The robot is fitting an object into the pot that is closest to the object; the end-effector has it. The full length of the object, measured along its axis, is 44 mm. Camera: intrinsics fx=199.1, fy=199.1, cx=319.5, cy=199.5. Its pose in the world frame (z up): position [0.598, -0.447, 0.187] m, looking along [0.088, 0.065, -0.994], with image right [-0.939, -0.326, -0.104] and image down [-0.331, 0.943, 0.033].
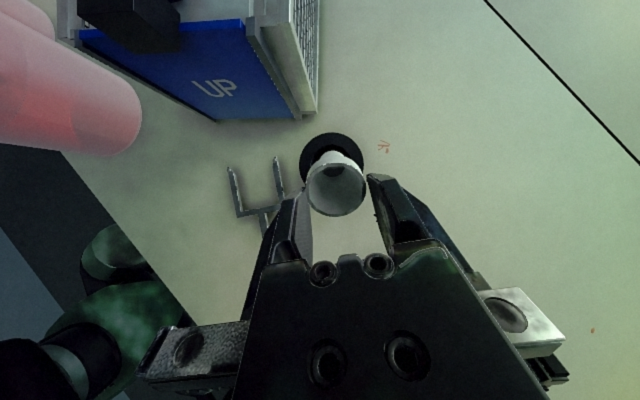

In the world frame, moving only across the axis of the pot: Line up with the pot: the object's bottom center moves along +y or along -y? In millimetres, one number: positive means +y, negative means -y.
0.0
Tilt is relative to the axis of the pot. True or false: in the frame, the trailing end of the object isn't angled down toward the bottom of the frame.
False
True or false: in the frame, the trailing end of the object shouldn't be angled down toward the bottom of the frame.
True
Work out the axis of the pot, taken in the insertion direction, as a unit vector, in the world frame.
[0.00, 0.00, -1.00]
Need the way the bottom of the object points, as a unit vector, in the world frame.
[0.22, -0.41, -0.88]
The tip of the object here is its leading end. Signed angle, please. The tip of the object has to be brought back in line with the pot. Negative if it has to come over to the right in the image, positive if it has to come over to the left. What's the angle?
-4°
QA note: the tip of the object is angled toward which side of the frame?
Left
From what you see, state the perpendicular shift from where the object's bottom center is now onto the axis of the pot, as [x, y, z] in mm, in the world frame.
[1.7, 0.0, 0.0]
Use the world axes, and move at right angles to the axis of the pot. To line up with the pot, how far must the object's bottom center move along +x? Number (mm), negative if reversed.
1.7
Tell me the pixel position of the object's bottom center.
(332, 164)
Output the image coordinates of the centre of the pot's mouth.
(330, 165)
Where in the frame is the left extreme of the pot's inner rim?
(311, 165)
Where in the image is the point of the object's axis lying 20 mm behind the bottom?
(333, 174)
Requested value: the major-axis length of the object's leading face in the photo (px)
28
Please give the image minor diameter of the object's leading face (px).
27
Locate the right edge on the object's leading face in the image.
(346, 163)
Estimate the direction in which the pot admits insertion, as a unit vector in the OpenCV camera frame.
[0.10, -0.03, 0.99]
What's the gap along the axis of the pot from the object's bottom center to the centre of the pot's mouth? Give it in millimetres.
Hard to tell from nearly end-on: about 0 to 14 mm. A side view would settle it.
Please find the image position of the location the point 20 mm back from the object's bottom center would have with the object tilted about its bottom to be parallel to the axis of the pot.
(331, 159)
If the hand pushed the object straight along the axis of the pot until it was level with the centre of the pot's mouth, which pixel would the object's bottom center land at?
(332, 165)
